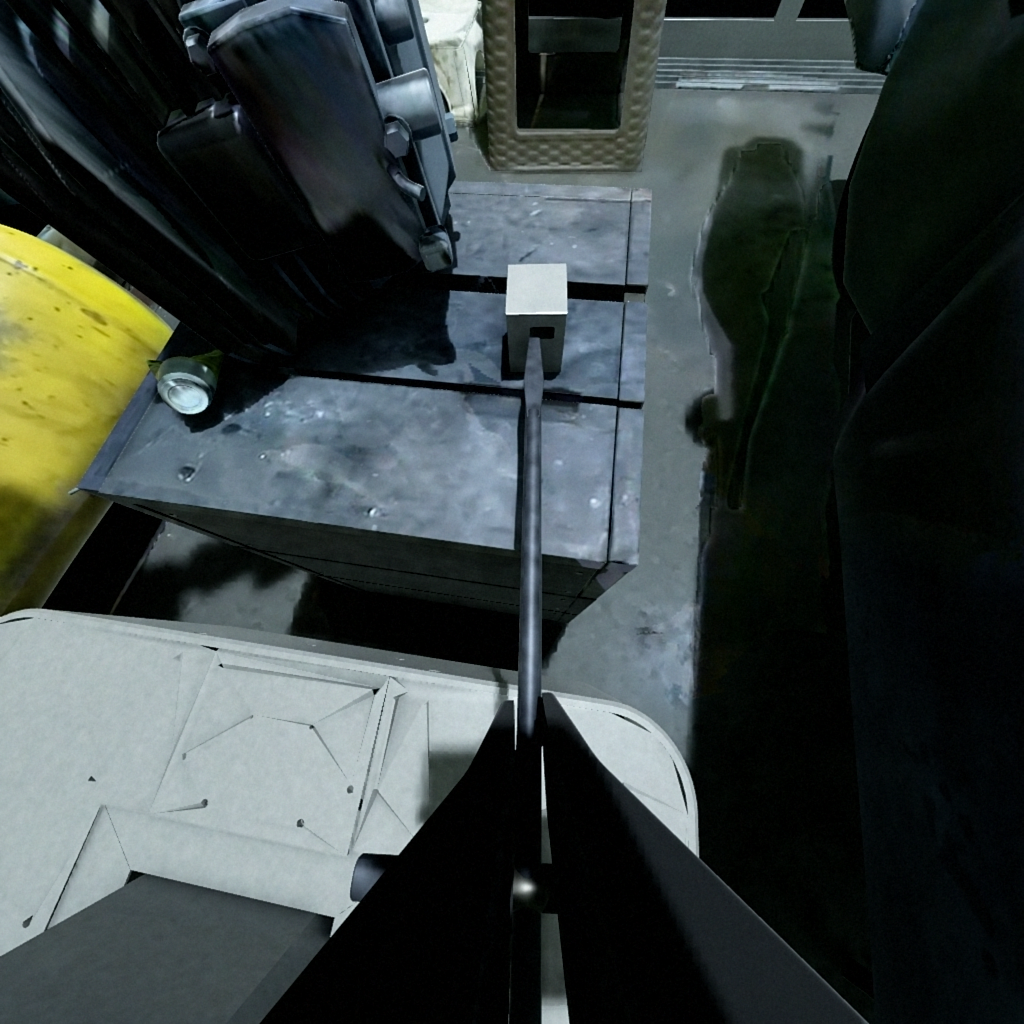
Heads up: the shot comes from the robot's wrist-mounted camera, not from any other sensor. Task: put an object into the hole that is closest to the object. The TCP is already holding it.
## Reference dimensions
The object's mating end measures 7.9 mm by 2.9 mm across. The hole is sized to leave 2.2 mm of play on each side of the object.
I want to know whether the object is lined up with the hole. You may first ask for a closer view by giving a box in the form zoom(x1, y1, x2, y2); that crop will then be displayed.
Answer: zoom(490, 280, 590, 380)
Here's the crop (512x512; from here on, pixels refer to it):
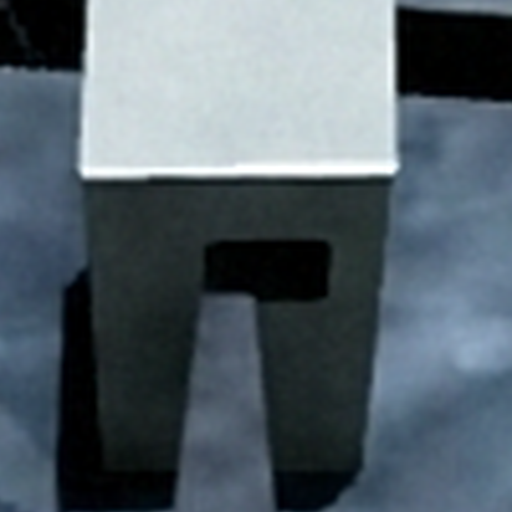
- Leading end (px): (226, 297)

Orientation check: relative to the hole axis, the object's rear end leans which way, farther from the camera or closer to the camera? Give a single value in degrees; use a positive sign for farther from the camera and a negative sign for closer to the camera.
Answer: -7

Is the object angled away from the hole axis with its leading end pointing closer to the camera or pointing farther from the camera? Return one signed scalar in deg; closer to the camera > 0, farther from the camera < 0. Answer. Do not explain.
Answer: -7

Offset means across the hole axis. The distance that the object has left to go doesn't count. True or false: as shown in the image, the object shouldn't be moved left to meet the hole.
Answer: True

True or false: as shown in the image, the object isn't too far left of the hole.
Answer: False
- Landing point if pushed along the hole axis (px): (227, 271)
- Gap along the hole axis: 3 mm
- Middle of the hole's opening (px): (265, 271)
